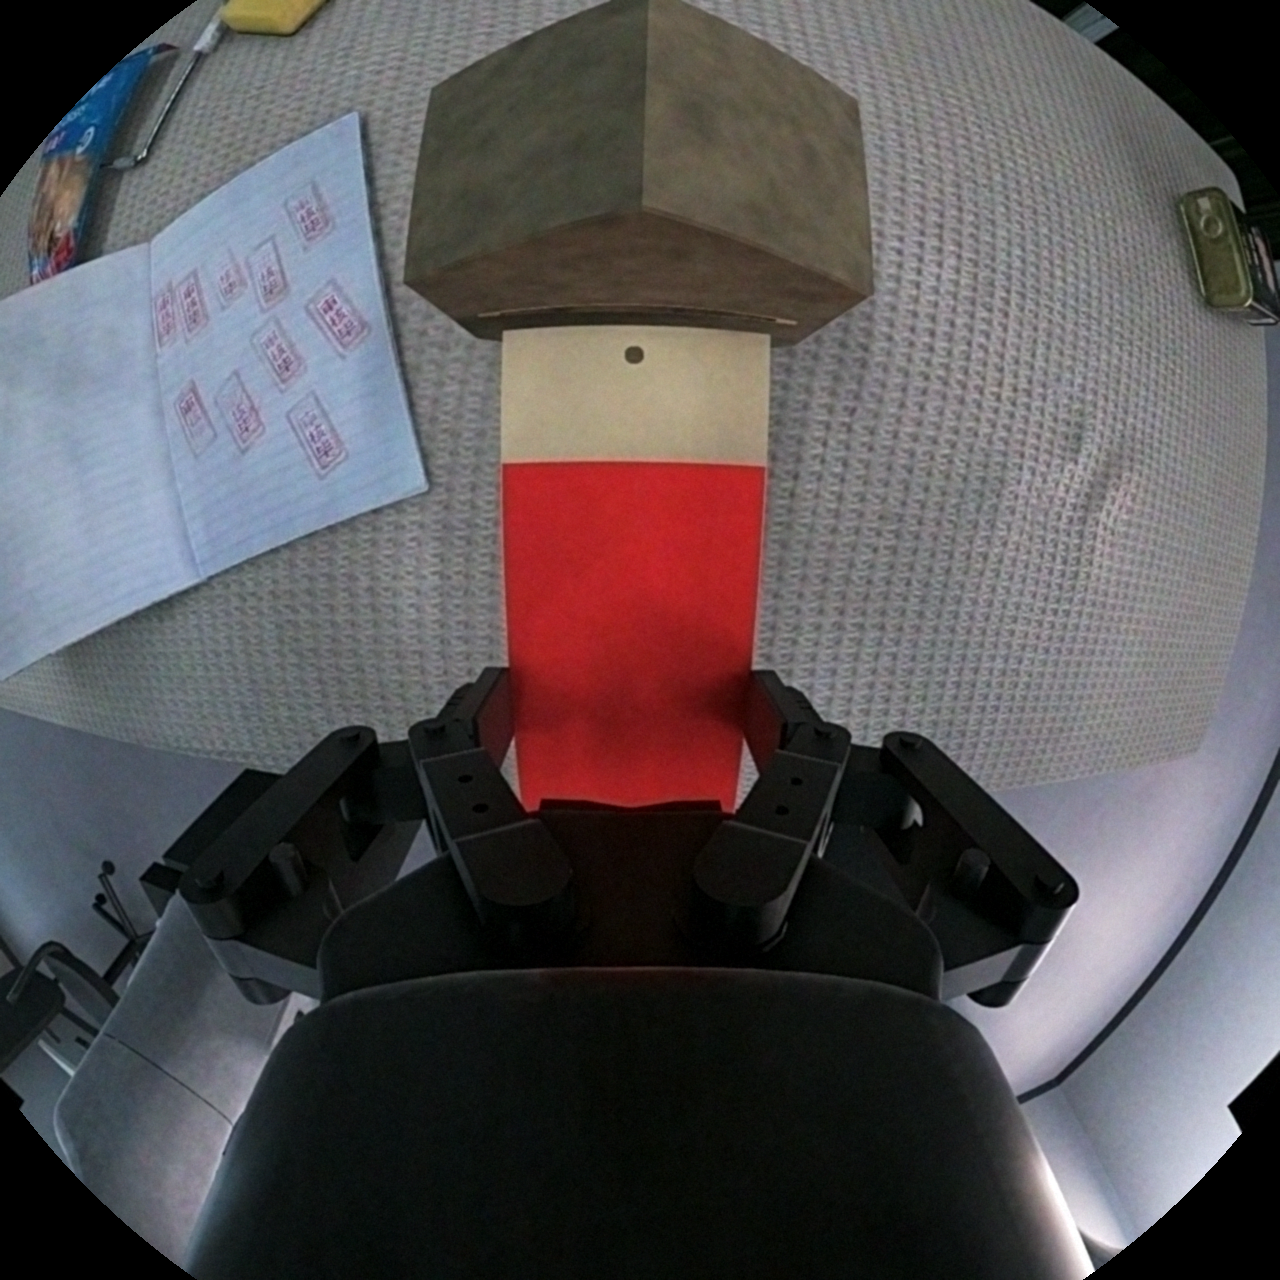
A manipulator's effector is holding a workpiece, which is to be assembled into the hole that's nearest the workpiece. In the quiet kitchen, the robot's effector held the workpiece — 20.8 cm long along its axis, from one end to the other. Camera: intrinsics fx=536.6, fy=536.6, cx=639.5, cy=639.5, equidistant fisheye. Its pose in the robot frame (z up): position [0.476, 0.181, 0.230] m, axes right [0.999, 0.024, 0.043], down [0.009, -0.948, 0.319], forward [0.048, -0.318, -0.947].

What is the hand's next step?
It's lined up and straight, so push it straight in.
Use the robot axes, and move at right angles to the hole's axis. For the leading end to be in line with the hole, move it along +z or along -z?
-z
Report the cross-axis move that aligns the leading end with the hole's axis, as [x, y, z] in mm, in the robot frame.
[0.1, 0.0, -1.6]
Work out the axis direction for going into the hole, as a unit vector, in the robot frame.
[0.00, 1.00, 0.00]
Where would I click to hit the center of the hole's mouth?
[637, 308]
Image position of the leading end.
[636, 325]
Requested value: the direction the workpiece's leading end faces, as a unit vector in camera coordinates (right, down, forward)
[0.02, -0.95, -0.32]
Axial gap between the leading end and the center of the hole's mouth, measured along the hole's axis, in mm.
5.3 mm
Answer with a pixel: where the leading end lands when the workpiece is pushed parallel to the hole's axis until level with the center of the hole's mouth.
[637, 306]
